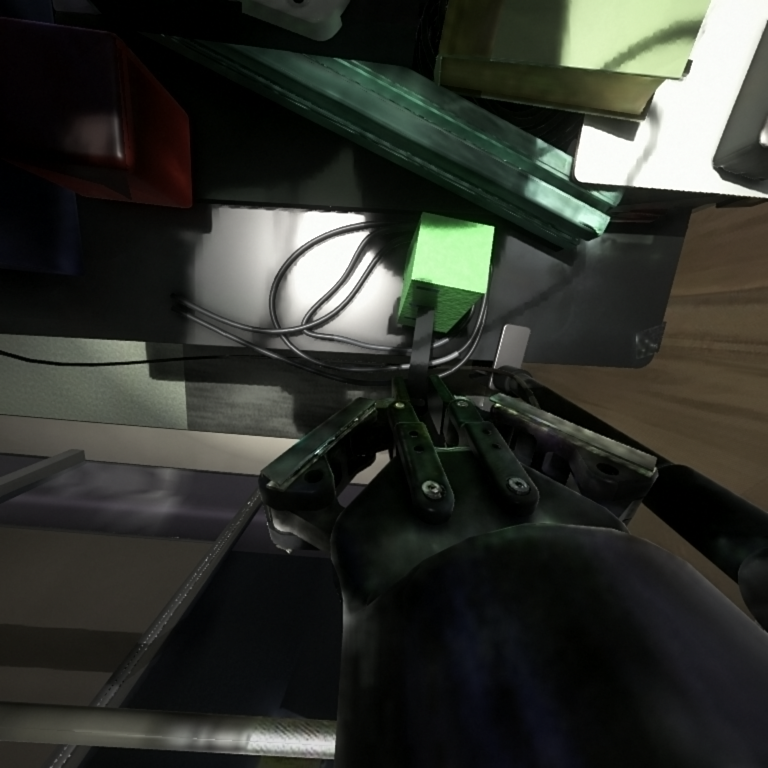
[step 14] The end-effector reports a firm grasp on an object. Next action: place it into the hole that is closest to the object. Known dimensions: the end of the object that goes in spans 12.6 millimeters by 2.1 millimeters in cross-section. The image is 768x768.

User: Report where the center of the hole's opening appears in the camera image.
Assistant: (419, 306)
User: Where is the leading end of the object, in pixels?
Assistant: (426, 306)
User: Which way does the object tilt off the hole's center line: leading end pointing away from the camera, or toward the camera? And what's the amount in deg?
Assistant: Away, 8°
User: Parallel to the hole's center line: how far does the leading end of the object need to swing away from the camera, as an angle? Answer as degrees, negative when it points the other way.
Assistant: -8
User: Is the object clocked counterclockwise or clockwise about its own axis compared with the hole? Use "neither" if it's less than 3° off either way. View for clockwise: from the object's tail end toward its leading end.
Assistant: Counterclockwise
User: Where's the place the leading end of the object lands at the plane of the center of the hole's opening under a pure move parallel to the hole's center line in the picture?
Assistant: (426, 305)
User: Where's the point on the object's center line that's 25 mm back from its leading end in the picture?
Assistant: (422, 337)
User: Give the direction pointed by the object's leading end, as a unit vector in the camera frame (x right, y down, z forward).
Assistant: [0.16, -0.95, 0.26]
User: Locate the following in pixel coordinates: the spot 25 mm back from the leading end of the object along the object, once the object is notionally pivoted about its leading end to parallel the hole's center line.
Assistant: (421, 338)
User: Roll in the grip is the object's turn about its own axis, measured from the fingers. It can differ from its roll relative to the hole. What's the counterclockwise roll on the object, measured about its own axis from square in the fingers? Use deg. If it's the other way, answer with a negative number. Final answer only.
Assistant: 7
